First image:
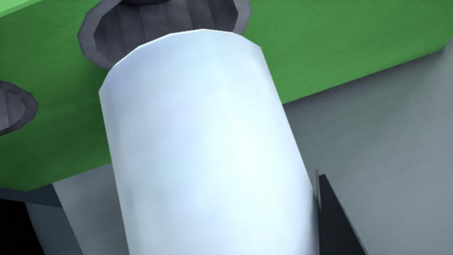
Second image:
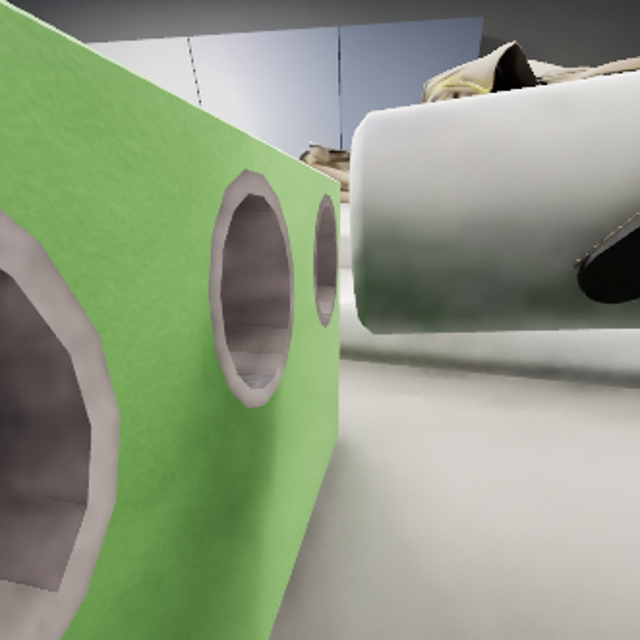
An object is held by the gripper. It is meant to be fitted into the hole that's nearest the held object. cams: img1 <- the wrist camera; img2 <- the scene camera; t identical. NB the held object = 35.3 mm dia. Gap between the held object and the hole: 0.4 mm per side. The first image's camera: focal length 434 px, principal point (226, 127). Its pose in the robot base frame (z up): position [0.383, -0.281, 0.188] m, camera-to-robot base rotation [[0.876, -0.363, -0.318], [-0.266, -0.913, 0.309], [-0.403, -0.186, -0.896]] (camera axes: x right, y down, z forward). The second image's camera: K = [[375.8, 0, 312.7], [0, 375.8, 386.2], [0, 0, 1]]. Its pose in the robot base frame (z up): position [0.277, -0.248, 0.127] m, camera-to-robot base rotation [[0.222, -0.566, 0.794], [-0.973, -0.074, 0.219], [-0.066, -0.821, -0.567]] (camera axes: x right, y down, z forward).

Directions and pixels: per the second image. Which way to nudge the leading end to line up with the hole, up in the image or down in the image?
Down
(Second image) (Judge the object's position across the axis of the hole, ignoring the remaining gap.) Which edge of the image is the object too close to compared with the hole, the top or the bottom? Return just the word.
top
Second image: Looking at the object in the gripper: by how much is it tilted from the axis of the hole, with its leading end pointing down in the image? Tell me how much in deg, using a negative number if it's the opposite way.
4
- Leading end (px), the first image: (182, 75)
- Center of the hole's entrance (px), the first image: (168, 32)
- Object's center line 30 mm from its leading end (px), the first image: (220, 209)
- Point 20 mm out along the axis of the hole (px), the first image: (187, 103)
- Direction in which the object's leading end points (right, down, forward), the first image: [-0.27, -0.89, 0.37]
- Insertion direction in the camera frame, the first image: [-0.27, -0.91, 0.31]
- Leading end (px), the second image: (360, 235)
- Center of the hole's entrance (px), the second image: (263, 297)
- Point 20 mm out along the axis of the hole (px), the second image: (365, 299)
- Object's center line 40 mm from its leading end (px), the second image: (613, 214)
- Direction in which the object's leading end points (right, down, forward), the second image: [-0.97, -0.01, 0.22]
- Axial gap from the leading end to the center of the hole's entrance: 18.4 mm
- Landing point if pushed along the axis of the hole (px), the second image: (265, 236)
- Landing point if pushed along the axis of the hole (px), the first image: (163, 5)
